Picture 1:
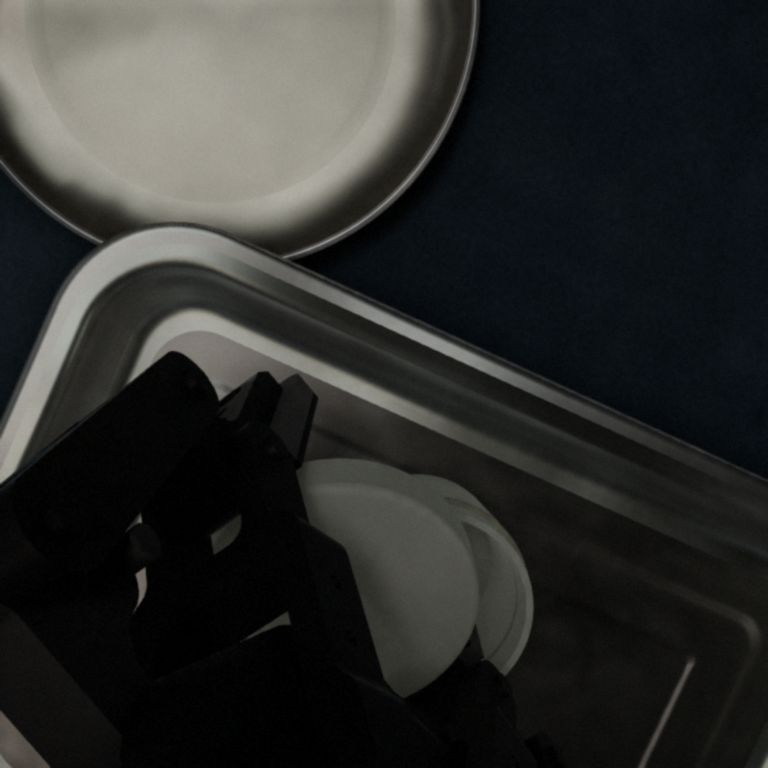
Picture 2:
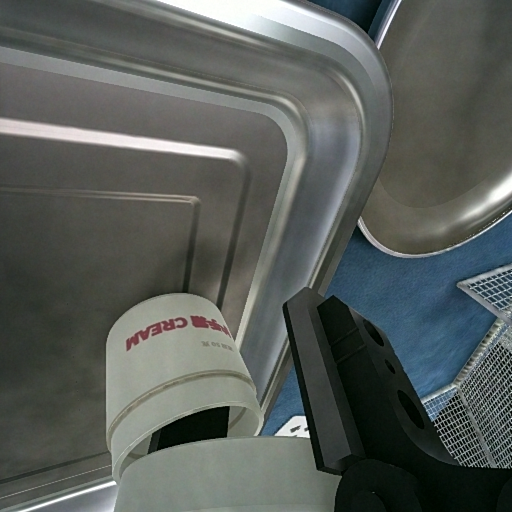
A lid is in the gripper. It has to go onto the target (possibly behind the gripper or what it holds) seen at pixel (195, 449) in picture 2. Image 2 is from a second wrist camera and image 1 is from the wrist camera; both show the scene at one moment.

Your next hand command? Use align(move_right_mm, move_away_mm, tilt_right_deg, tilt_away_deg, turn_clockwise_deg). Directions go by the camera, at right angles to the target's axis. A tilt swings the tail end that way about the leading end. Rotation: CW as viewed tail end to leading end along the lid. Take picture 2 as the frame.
align(-11.0, 22.9, 20, -4, 0)
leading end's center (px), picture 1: (339, 574)
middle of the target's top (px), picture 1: (434, 609)
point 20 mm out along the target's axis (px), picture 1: (444, 642)
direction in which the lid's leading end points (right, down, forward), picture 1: [-0.06, -0.41, 0.91]
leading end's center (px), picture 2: (250, 478)
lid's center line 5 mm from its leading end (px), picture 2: (250, 507)
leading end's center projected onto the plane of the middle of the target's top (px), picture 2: (222, 397)
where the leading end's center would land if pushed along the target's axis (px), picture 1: (339, 548)
